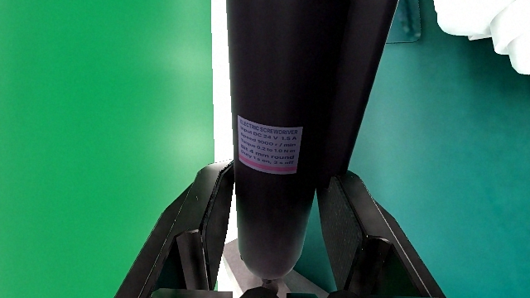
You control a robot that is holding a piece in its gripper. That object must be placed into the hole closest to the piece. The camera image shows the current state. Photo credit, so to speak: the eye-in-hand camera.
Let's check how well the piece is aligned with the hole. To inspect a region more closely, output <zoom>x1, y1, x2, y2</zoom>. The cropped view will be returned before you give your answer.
<zoom>210, 198, 310, 298</zoom>
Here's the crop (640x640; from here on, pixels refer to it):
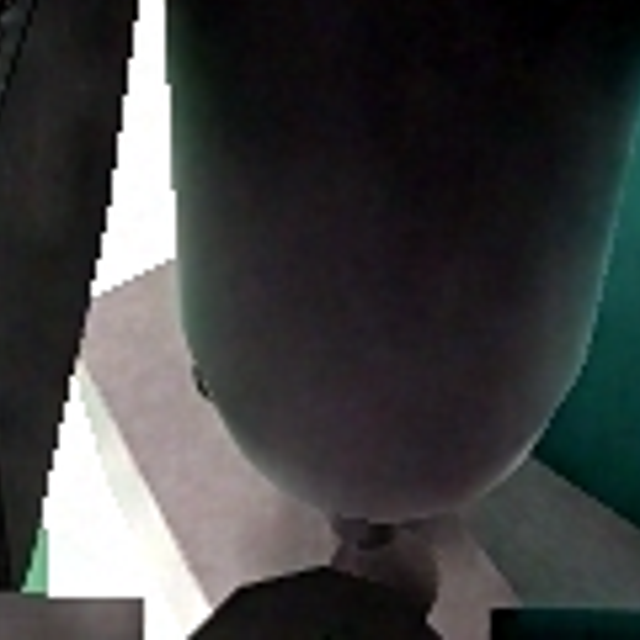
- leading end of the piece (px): (367, 505)
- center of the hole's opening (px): (382, 580)
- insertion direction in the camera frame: [0.12, 0.89, 0.44]
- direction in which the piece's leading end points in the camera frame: [-0.04, 0.83, 0.56]
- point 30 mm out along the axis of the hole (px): (341, 356)
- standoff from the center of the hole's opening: 1.3 mm
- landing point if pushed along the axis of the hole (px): (368, 513)
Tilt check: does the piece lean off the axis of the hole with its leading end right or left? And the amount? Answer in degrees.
left, 8 degrees
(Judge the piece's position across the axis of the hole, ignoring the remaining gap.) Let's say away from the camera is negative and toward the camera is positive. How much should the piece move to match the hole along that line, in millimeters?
+6.7 mm
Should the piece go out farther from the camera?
No
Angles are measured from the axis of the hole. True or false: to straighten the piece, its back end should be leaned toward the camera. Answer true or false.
false
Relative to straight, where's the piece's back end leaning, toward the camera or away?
It's leaning toward the camera.
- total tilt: 12 degrees
